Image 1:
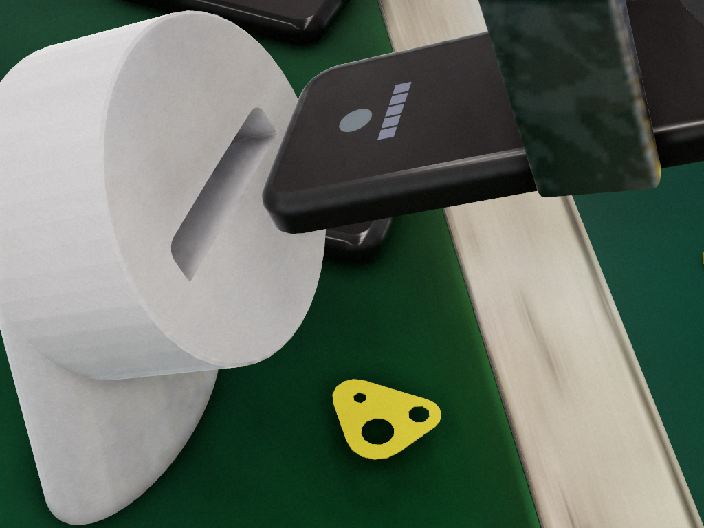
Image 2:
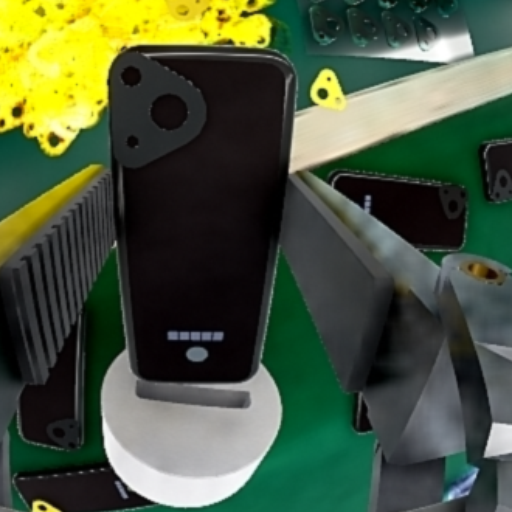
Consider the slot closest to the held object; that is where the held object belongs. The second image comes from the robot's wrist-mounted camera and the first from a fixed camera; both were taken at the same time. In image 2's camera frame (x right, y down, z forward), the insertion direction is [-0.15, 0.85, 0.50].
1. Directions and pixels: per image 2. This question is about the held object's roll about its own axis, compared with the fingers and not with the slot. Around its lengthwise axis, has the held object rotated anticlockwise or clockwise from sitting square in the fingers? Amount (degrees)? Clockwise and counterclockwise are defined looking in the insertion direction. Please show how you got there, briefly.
Across its leading end, its midline runs from [141, 378] to [246, 379]
Square in the fingers, that would run from [142, 377] to [246, 379]
So it's rolled about 1° anticlockwise
Answer: Anticlockwise, 1 degree
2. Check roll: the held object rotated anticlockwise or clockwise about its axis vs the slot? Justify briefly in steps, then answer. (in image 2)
Across its leading end, its midline runs from [141, 378] to [246, 379]
Matched to the slot, that would run from [142, 376] to [246, 380]
So it's rolled about 2° anticlockwise
Answer: Anticlockwise
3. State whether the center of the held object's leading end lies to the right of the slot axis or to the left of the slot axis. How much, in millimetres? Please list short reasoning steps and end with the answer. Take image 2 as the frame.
Leading end at [194, 379], slot at [193, 395]
Gap along the axis ≈ 18.0 mm
Pushed straight in, it lands at [188, 404]
Its miss has a component of 3.3 px to the left
Scale that way ≈ 2.42 px/mm
Offset = 3.3 / 2.42 = 1.4 mm
Answer: Left, 1.4 mm
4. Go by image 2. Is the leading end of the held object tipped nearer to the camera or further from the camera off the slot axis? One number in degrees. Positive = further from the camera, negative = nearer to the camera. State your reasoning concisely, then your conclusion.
Leading end at [194, 379]
50 mm back along its center line: [197, 269]
If it were straight, that would be at [218, 278]
The difference has a component of 4.9 px further from the camera
At about 2.03 px/mm, that's 4.9 / 2.03 = 2.4 mm
Its tail end leans asin(2.4 / 50) = 3° that way, so its leading end points nearer to the camera
Answer: -3
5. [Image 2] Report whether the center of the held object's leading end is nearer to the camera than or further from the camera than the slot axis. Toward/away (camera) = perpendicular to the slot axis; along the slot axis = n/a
Nearer
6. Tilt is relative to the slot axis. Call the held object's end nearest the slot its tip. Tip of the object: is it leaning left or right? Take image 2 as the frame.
Right.
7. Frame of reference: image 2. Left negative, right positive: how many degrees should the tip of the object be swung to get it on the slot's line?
-8°
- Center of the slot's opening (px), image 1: [224, 187]
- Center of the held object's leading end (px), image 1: [285, 151]
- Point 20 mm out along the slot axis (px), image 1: [300, 173]
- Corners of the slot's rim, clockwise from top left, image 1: [256, 100], [277, 133], [189, 282], [165, 248]
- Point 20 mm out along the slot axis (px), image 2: [200, 367]
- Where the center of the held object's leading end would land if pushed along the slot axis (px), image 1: [217, 164]
